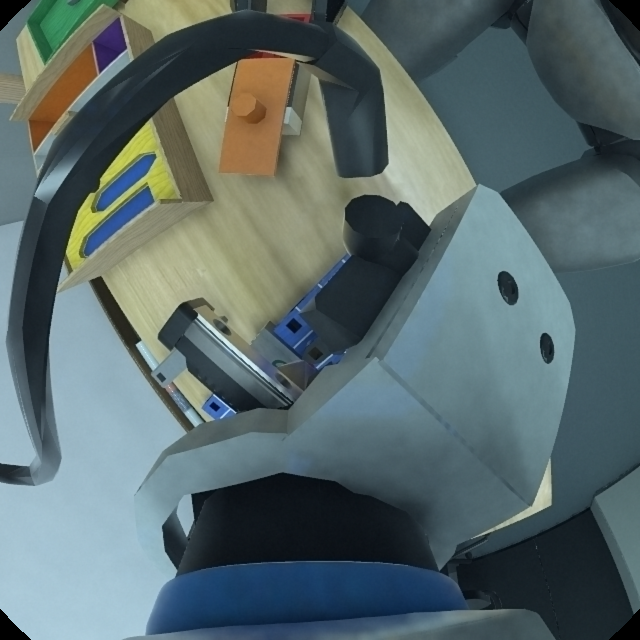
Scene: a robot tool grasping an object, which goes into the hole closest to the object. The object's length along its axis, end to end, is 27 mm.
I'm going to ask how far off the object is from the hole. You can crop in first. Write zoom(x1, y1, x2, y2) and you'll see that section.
zoom(250, 310, 350, 410)
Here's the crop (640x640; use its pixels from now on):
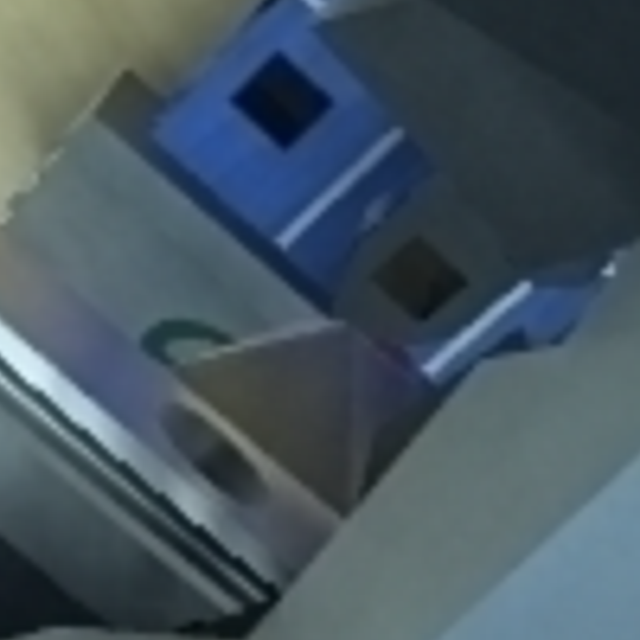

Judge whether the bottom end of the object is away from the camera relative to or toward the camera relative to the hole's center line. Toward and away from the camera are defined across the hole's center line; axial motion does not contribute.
toward

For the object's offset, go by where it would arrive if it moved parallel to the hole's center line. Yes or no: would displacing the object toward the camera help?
No

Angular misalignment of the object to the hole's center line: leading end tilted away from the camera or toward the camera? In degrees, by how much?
Hard to tell from this view: probably between 27 degrees toward and 22 degrees away. A closer look or another angle would help.

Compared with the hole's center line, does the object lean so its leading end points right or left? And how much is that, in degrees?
Hard to tell from this view: probably between 20 degrees left and 29 degrees right. I'd look again from closer, or from another side.

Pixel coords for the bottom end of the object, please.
(387, 359)

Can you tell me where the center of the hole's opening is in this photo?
(418, 279)

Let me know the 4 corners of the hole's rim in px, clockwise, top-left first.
(366, 276), (418, 232), (471, 282), (419, 325)

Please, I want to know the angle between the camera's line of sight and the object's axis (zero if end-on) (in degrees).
27 degrees

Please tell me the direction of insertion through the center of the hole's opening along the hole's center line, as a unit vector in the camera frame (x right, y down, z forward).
[0.13, -0.37, 0.92]

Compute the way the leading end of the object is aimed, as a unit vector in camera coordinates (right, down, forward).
[0.08, -0.30, 0.95]

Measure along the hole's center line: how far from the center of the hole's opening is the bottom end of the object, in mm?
20.3 mm

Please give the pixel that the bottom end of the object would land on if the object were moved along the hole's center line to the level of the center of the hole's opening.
(418, 258)
